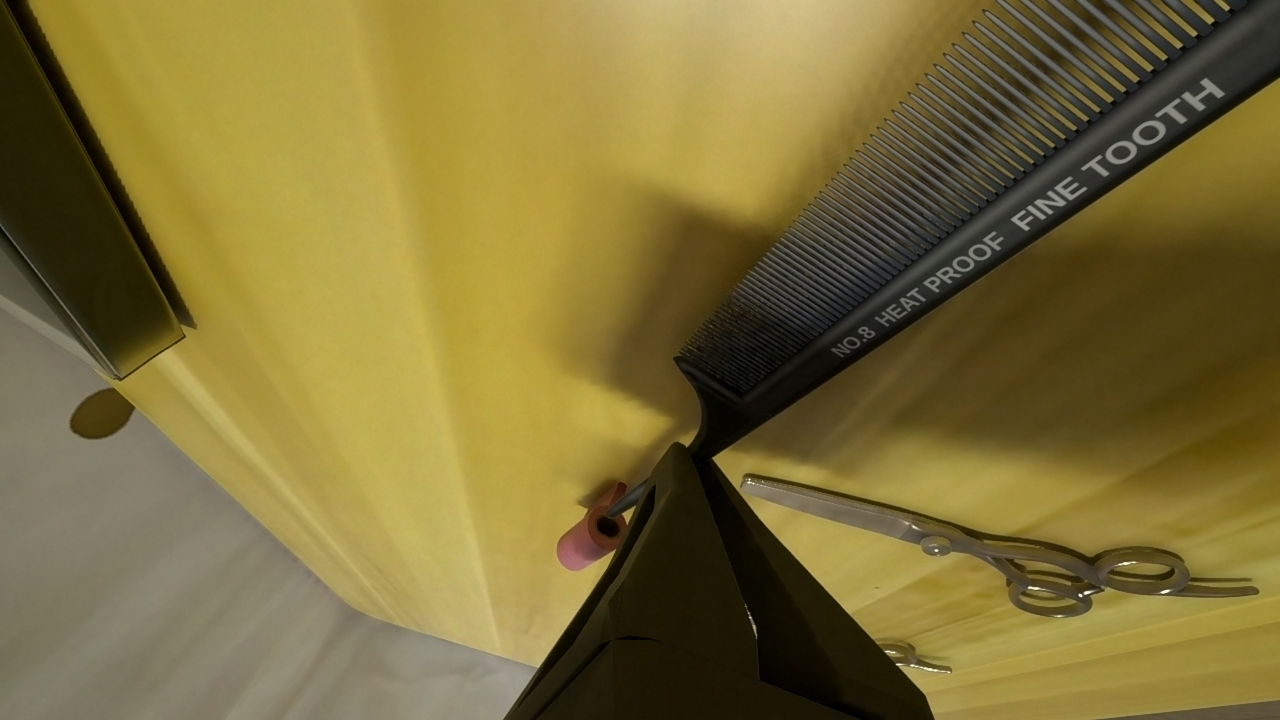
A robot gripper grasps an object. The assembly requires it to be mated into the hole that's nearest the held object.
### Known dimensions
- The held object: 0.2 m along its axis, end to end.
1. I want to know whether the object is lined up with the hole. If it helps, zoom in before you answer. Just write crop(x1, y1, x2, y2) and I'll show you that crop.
crop(570, 470, 670, 570)
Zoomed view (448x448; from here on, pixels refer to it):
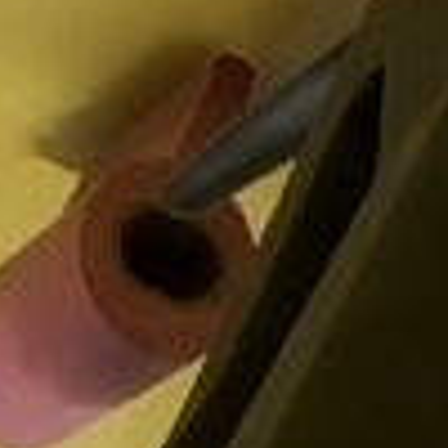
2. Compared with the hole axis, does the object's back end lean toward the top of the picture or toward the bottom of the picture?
down
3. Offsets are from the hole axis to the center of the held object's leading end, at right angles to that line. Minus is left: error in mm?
-2.0 mm
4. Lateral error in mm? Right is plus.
-2.0 mm
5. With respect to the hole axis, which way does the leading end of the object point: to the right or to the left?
right
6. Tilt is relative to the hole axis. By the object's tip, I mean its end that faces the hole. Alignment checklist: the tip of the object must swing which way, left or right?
left
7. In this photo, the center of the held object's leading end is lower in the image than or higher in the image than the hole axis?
higher
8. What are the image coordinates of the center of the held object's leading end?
(177, 203)
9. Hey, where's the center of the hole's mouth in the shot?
(170, 255)
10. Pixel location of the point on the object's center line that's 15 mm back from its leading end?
(243, 158)
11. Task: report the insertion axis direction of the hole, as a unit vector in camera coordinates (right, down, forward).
[-0.46, 0.55, 0.70]
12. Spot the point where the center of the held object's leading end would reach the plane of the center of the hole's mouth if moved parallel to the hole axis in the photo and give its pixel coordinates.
(151, 222)
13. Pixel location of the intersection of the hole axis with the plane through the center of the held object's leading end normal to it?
(197, 236)
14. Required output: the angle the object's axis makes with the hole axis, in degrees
5
